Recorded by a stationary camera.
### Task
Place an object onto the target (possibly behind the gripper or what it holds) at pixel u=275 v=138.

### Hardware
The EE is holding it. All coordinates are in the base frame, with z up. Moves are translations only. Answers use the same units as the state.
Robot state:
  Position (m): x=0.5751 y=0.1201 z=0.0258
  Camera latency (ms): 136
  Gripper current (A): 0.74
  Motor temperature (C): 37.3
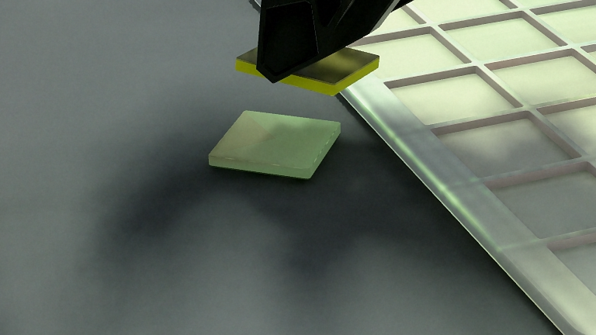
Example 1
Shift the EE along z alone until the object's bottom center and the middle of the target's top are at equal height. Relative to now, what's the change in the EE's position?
x=0.0000 y=0.0000 z=-0.0208
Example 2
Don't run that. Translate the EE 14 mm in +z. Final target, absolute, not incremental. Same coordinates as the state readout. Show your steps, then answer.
Now at x=0.5751 y=0.1201 z=0.0258
Move by x=0.0000 y=0.0000 z=0.0140
x: 0.5751 + 0.0000 = 0.5751
y: 0.1201 + 0.0000 = 0.1201
z: 0.0258 + 0.0140 = 0.0398
=> x=0.5751 y=0.1201 z=0.0398
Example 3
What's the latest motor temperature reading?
37.3 C
